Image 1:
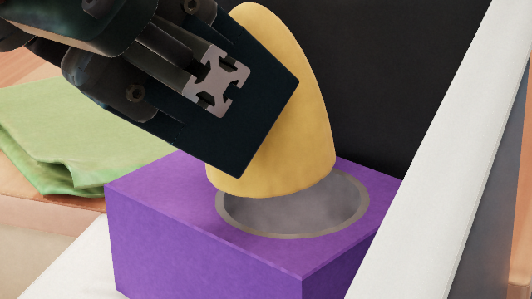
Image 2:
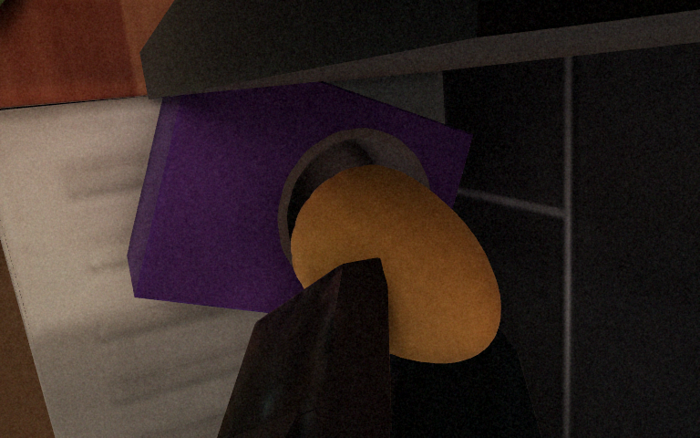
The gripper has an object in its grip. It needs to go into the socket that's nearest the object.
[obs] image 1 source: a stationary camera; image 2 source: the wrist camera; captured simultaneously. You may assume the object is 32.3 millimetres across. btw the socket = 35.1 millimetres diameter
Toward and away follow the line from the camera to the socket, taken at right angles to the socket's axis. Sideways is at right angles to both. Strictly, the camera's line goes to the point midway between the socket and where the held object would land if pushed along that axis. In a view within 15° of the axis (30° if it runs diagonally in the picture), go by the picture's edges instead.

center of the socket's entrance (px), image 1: (291, 198)
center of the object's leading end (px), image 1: (271, 164)
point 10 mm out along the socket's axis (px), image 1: (291, 163)
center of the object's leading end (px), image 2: (364, 240)
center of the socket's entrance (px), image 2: (359, 214)
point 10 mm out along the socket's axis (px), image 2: (380, 223)
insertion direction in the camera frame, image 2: [-0.42, -0.19, 0.89]
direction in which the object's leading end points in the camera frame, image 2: [-0.36, -0.27, 0.89]
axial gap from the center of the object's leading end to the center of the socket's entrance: 0.0104 m
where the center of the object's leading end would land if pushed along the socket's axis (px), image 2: (344, 230)
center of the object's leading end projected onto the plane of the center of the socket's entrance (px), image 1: (272, 200)
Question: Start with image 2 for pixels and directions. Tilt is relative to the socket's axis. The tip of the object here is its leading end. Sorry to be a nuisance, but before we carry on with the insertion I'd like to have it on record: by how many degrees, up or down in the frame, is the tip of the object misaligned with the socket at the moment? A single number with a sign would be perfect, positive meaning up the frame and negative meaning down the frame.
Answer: +6°
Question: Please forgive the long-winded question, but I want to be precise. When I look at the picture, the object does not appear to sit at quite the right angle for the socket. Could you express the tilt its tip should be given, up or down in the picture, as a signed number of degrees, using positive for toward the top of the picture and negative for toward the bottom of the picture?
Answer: -6°
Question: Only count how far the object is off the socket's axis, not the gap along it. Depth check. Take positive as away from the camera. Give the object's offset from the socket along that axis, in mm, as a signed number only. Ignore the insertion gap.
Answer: -2.1
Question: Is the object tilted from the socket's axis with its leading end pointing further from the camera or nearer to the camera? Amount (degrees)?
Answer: 1° further
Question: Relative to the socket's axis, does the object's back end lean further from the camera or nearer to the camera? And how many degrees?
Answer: 1° nearer
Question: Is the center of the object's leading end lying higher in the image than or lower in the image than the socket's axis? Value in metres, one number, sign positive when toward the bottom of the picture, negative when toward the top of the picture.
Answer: +0.0047
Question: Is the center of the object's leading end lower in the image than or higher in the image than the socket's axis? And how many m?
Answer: 0.0047 m lower
